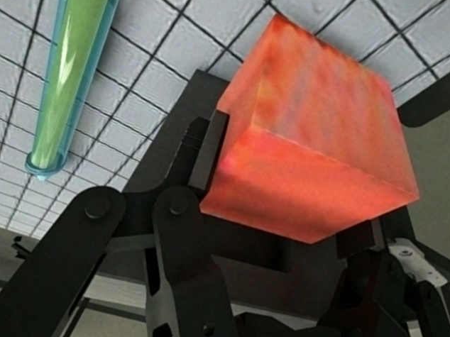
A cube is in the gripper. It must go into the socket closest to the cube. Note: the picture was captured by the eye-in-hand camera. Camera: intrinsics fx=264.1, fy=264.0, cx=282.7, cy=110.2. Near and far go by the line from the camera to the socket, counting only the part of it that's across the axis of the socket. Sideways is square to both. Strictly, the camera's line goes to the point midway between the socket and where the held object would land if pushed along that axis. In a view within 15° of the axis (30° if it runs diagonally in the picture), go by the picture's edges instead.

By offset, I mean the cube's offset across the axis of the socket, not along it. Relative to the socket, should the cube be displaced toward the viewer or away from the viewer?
Toward the viewer

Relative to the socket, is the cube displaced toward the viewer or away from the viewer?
Away from the viewer

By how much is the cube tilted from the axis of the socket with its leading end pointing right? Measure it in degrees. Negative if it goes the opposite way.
-8

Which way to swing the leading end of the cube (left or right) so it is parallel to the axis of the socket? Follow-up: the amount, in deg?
right, 8 degrees

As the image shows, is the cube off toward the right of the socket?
Yes

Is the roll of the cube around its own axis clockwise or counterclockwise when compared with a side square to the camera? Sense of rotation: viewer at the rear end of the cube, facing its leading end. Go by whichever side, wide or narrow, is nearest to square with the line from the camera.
counterclockwise

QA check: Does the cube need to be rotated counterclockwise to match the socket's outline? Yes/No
No

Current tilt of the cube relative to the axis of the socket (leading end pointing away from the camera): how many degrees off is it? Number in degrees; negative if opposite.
+1

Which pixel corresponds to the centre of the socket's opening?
x=237, y=188

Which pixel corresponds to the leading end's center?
x=261, y=167

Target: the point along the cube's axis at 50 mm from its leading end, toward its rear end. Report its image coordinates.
x=309, y=120

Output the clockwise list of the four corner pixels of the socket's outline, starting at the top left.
x=194, y=121, x=299, y=158, x=294, y=275, x=138, y=236

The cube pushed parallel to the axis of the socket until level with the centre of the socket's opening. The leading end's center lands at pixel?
x=254, y=176

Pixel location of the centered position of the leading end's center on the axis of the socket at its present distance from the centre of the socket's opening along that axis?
x=243, y=179

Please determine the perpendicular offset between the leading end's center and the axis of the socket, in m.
0.0140 m
